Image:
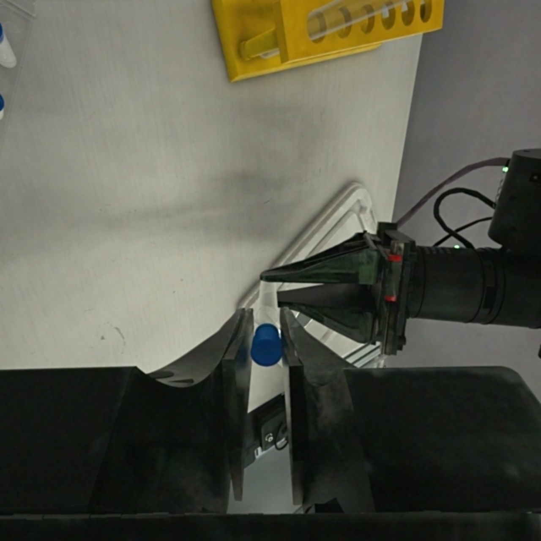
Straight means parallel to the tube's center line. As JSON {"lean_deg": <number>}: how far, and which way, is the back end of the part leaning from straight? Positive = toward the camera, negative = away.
{"lean_deg": -3}
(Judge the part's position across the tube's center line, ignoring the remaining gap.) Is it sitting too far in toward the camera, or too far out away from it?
Too far in toward the camera
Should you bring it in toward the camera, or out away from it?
Out away from it
